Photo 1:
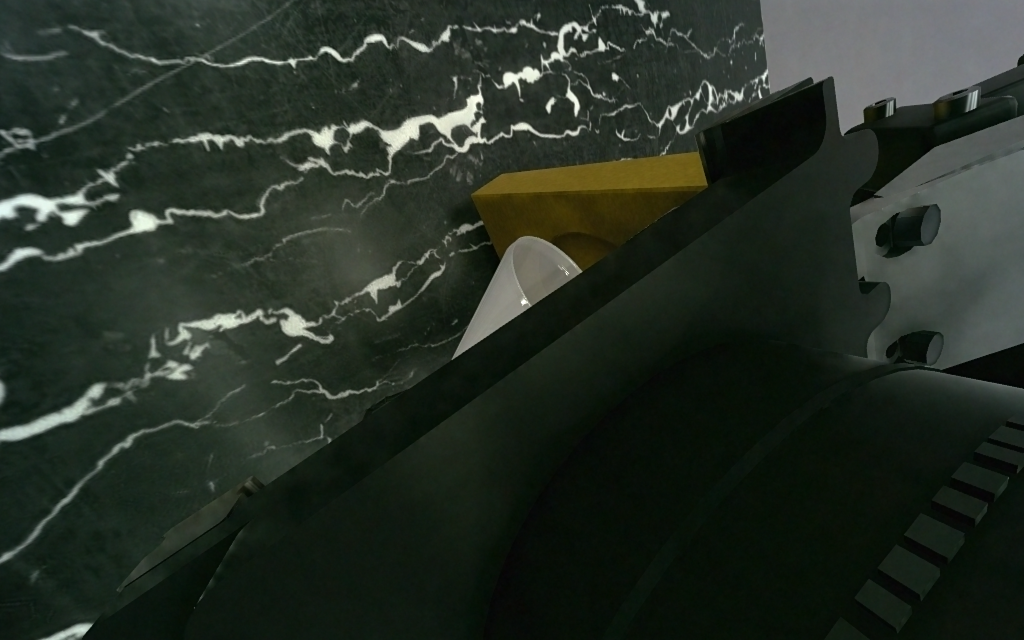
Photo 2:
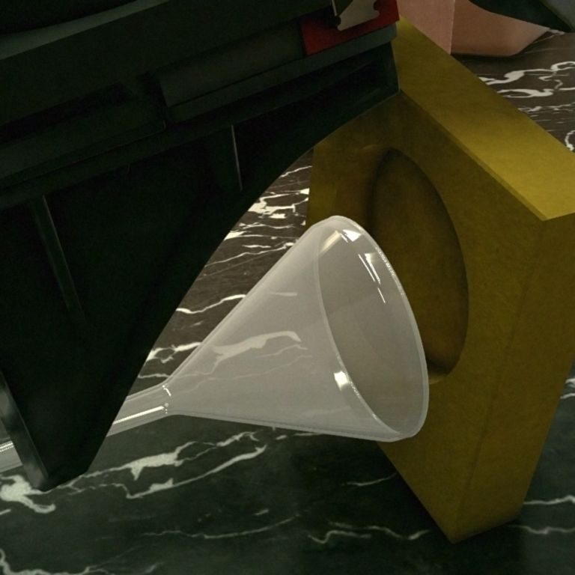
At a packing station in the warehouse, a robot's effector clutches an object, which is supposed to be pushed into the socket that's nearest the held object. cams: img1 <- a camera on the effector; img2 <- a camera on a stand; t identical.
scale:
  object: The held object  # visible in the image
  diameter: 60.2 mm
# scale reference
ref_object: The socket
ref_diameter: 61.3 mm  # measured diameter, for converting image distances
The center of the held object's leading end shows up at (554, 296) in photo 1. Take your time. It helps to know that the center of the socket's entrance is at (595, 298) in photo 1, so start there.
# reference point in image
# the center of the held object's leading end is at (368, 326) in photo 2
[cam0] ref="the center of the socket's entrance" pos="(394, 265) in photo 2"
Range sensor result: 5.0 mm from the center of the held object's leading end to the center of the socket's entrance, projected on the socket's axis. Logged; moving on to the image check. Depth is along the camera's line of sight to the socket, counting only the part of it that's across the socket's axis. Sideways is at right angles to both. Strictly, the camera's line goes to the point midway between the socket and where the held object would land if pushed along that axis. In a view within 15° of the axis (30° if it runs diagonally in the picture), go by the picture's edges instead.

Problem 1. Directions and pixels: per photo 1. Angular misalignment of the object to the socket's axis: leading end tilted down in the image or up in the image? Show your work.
Leading end at (554, 296)
10 mm back along its center line: (538, 308)
If it were straight, that would be at (540, 310)
The difference has a component of 2.3 px up in the image
At about 2.26 px/mm, that's 2.3 / 2.26 = 1.0 mm
Its back end leans asin(1.0 / 10) = 6° that way, so its leading end points down in the image
Final answer: down
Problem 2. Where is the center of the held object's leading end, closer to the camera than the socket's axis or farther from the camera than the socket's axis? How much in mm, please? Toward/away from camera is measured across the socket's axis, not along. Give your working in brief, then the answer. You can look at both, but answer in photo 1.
Photo 1: leading end at (554, 296), socket at (595, 298)
Photo 2: leading end at (368, 326), socket at (394, 265)
Let g be the gap along the axis, d the offset away from photo 1's camera, and s the offset downward in photo 1
s ≈ -12.9 mm
In photo 1 it looks 11.3 mm out along the axis: 0.82 g + 0.57 d + 0.03 s = 11.3
In photo 2 it looks 13.5 mm across the axis (down is positive): 1.0 d - 0.01 s = 13.5
Solving: g = 5.0 mm, d = 13.4 mm
Final answer: farther, 13.4 mm
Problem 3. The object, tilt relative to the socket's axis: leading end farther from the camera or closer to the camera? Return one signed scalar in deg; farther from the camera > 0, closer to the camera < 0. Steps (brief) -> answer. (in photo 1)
If it were straight, the object would be seen about 60° from end-on
It's seen about 64° from end-on
Its back end leans 64 - 60 = 4° farther from the camera, so its leading end points closer to the camera
Final answer: -4
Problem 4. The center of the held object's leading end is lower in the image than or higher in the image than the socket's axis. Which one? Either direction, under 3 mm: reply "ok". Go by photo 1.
higher
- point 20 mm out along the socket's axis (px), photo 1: (565, 329)
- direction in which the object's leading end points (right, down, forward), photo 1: [0.76, -0.58, 0.30]
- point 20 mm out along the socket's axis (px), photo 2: (325, 284)
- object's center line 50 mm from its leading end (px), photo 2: (189, 391)
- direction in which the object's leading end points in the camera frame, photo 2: [0.90, -0.30, 0.31]
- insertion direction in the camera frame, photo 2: [0.89, -0.23, 0.40]
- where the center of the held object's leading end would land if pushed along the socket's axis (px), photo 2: (384, 322)
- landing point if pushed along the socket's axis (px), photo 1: (561, 289)
